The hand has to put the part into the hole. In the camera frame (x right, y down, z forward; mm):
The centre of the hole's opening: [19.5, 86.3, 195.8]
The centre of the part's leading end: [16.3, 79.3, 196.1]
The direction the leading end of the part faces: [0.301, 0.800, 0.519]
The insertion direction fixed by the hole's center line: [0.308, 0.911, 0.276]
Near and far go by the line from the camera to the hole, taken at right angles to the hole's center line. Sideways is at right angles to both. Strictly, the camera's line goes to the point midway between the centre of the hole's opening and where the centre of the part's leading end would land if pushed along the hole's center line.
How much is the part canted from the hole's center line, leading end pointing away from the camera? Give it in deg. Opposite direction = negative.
15
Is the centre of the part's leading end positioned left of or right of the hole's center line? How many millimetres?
left, 0.7 mm
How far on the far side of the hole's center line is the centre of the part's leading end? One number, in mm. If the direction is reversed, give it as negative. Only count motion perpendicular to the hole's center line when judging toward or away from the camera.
2.5
